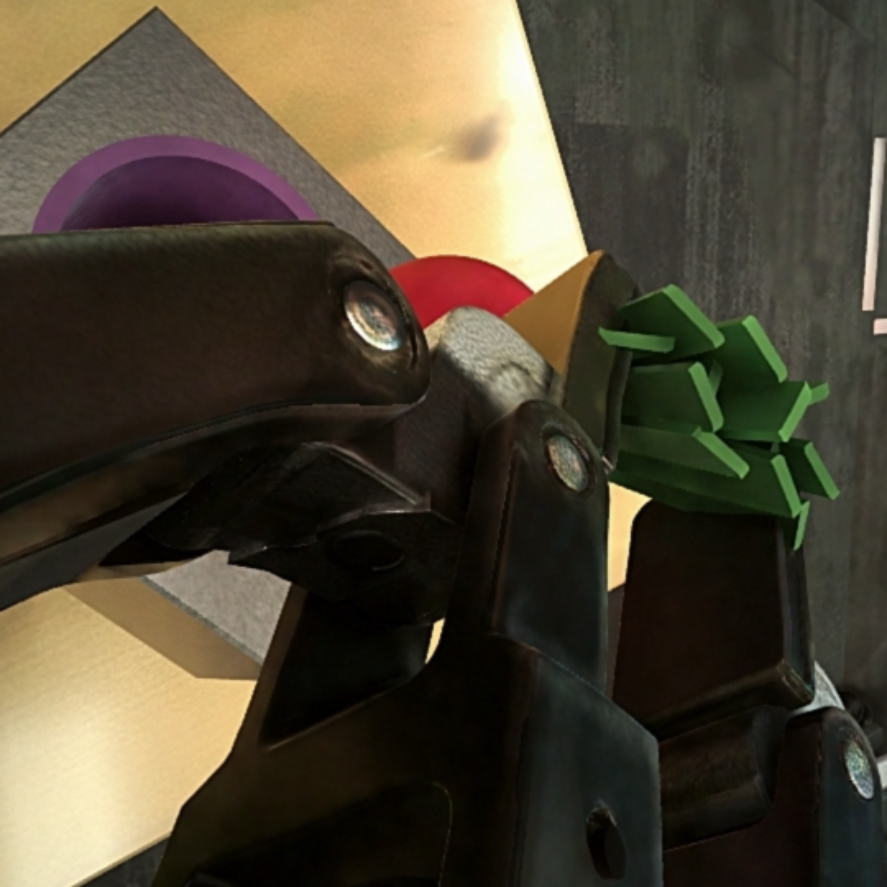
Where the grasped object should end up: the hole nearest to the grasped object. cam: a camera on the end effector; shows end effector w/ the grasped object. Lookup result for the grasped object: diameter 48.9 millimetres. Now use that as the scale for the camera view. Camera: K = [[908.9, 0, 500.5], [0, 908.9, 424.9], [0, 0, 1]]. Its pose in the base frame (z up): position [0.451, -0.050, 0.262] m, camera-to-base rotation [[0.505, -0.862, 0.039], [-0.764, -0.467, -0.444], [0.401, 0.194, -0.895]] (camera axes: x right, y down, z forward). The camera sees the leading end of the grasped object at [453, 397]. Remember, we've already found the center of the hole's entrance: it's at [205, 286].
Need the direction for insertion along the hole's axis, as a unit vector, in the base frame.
[-0.44, 0.00, -0.90]
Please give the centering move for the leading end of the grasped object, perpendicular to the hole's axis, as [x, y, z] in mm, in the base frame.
[6.8, 41.1, -3.3]
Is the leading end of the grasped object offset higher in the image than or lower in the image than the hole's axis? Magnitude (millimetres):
21.1 mm lower
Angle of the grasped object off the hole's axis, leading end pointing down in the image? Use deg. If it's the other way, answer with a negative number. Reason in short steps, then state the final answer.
Leading end at [453, 397]
50 mm back along its center line: [623, 402]
If it were straight, that would be at [660, 310]
The difference has a component of 96.5 px down in the image
At about 7.44 px/mm, that's 96.5 / 7.44 = 13.0 mm
Its tail end leans asin(13.0 / 50) = 15° that way, so its leading end points up in the image
Answer: -15
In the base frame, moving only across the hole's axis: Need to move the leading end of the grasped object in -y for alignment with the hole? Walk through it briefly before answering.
Move right ≈ -36.1 mm, along [0.31, -0.94, -0.15]
Move down in the image ≈ -21.1 mm, along [-0.84, -0.34, 0.41]
y: -36.1 × -0.94 + -21.1 × -0.34 = 41.1 mm
Answer: no
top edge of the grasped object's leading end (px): [471, 258]
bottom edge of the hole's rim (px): [194, 419]
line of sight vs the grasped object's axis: 25°
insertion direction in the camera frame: [-0.58, 0.20, 0.79]
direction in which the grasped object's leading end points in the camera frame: [-0.47, -0.04, 0.88]
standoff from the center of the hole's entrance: 26.5 mm
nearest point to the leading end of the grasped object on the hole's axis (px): [261, 231]
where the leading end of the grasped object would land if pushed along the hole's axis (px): [380, 428]
